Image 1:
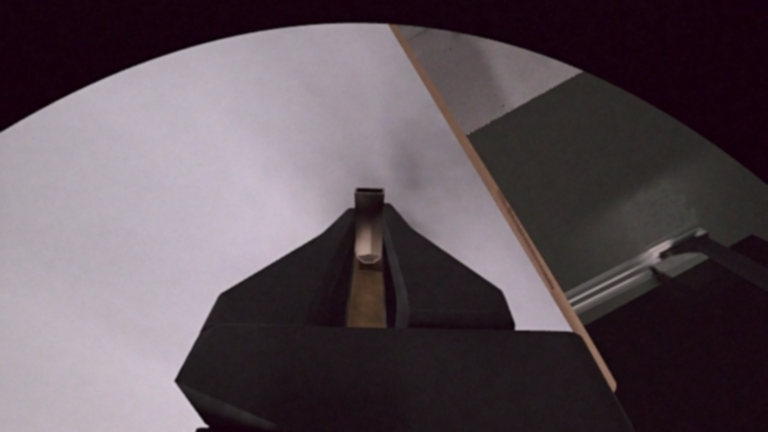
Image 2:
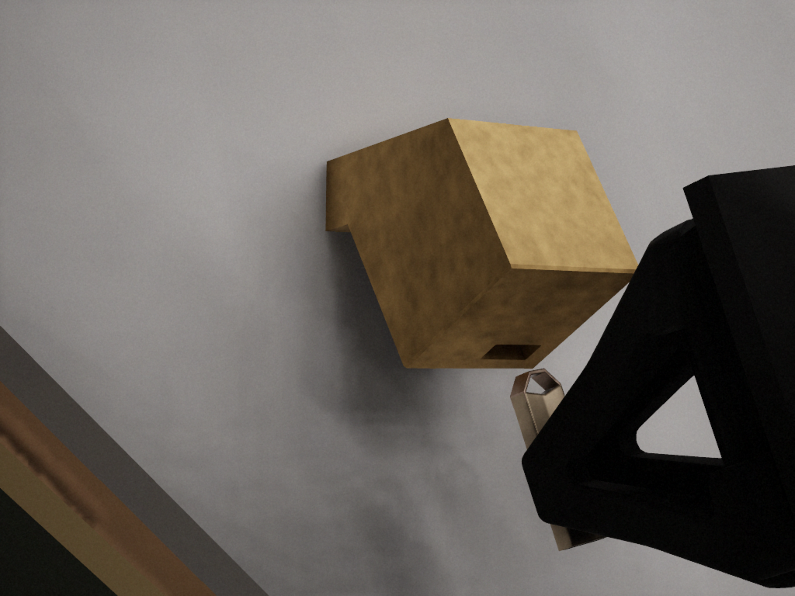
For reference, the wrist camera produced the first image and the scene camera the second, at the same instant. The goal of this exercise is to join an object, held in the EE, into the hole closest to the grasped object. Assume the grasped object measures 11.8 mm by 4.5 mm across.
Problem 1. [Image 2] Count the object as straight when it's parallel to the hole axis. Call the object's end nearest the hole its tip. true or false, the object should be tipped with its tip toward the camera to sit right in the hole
false

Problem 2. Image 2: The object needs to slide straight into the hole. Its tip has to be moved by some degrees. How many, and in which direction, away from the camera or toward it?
16 degrees, away from the camera.

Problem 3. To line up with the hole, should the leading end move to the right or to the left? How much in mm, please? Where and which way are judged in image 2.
2.0 mm left

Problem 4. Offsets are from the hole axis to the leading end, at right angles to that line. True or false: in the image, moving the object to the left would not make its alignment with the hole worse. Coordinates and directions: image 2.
True

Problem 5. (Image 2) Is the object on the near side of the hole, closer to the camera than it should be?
No

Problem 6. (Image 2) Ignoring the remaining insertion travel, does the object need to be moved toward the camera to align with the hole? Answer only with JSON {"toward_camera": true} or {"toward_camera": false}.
{"toward_camera": true}

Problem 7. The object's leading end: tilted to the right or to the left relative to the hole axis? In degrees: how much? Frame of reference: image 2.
5 degrees right

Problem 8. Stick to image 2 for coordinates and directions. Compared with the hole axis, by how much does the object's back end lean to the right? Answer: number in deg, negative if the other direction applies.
-5

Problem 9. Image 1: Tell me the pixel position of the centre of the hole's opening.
(372, 265)

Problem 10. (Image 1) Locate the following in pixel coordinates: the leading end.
(368, 259)

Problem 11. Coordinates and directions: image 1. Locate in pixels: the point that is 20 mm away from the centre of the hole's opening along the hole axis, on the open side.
(380, 242)

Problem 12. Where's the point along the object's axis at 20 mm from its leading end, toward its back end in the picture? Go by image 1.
(369, 225)

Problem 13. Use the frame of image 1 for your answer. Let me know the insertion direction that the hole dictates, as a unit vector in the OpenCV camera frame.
[-0.19, 0.61, 0.77]

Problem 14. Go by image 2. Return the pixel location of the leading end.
(529, 372)

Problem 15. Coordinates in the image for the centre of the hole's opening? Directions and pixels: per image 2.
(510, 352)

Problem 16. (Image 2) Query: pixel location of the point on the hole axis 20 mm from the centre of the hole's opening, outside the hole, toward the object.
(545, 434)

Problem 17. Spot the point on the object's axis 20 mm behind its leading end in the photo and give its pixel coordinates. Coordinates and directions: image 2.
(558, 463)

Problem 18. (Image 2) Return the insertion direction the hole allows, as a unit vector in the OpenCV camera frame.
[-0.33, -0.84, 0.43]

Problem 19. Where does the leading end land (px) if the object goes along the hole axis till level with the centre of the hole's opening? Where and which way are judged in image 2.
(521, 351)

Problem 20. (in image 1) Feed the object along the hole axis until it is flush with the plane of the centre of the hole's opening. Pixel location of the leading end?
(367, 265)

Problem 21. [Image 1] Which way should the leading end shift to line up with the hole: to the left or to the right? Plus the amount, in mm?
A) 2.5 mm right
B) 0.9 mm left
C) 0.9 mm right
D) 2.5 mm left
A

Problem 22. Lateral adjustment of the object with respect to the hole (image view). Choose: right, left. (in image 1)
Right
